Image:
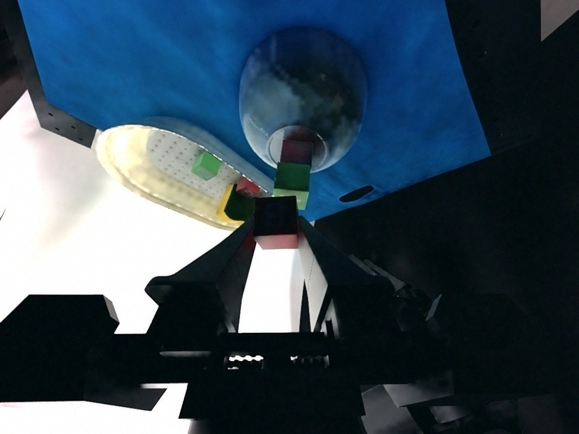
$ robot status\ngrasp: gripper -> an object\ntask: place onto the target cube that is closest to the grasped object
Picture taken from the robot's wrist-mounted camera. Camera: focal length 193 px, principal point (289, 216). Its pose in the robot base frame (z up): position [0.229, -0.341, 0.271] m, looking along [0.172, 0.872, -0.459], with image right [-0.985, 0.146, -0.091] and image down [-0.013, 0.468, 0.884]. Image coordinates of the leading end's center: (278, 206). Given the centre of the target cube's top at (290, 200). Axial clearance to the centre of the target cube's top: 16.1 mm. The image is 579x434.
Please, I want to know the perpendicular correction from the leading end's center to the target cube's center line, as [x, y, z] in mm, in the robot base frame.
[-5.2, 15.5, 0.0]

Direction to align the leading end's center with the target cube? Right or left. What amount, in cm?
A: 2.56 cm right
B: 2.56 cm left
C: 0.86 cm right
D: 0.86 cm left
C

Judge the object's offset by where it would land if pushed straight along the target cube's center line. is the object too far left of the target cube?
yes

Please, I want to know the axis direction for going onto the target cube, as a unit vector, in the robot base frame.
[0.00, 0.00, -1.00]

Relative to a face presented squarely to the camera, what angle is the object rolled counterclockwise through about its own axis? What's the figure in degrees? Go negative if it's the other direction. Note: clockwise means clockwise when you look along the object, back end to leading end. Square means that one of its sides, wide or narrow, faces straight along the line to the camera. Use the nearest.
10

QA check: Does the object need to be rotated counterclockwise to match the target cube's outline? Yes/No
No

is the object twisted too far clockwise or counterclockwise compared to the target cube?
counterclockwise

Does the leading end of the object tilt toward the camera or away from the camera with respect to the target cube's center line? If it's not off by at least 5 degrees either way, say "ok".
ok

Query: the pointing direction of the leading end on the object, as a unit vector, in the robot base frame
[0.09, -0.01, -1.00]

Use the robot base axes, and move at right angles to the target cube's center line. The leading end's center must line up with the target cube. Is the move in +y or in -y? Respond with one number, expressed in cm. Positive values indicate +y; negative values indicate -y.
1.55

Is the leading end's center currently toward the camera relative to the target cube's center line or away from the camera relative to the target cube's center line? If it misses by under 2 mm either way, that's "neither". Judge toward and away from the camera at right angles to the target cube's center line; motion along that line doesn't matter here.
toward

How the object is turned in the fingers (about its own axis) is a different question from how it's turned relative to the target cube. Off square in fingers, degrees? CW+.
-8°

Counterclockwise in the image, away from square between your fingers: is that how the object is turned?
Yes
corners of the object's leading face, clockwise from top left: (255, 197), (296, 194), (298, 214), (264, 216)
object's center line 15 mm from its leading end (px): (278, 224)
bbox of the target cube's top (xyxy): [272, 188, 309, 210]
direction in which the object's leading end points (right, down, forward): [0.00, -0.89, 0.46]
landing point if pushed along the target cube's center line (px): (281, 189)
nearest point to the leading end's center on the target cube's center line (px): (288, 216)
